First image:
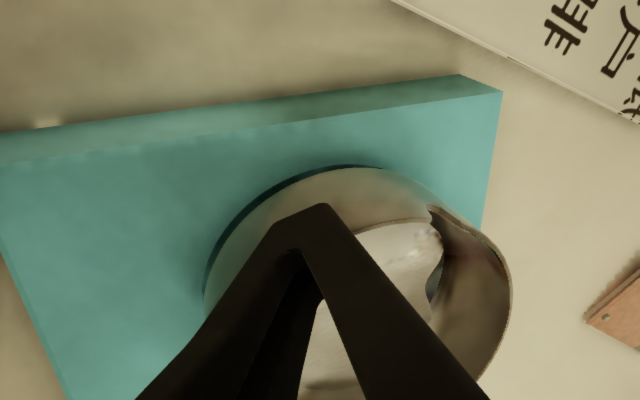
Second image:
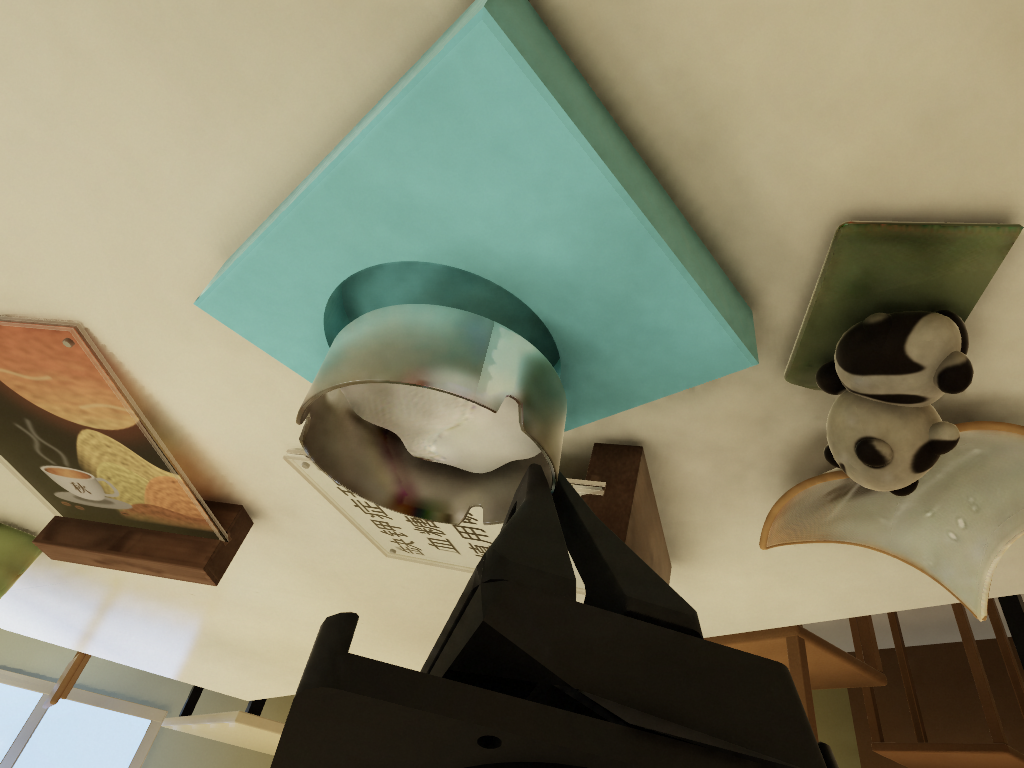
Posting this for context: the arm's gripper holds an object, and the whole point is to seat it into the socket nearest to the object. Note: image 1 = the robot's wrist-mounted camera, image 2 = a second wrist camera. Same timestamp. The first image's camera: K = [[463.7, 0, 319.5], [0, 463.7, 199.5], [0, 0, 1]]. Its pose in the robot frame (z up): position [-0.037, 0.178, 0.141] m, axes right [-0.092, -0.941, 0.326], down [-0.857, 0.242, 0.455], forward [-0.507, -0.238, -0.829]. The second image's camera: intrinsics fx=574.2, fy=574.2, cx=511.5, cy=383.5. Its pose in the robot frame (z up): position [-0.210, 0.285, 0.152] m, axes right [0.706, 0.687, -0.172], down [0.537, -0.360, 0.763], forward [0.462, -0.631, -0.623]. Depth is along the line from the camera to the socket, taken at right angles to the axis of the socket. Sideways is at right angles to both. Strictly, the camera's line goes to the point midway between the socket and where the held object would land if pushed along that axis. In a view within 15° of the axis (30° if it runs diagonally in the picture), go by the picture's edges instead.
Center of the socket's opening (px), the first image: (329, 279)
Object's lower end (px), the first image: (337, 285)
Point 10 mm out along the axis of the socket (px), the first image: (340, 298)
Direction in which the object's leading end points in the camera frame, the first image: [-0.33, -0.45, 0.83]
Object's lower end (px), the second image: (448, 389)
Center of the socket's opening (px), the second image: (441, 357)
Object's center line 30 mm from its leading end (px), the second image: (426, 464)
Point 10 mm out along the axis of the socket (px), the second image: (434, 379)
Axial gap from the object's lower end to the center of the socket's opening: 10.8 mm
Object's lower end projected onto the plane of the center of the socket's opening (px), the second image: (456, 366)
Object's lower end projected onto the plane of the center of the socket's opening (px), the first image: (325, 266)
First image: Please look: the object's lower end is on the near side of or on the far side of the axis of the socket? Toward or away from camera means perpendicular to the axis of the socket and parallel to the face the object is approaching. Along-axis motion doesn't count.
Near side
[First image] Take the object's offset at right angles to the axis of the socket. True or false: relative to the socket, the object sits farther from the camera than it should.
False
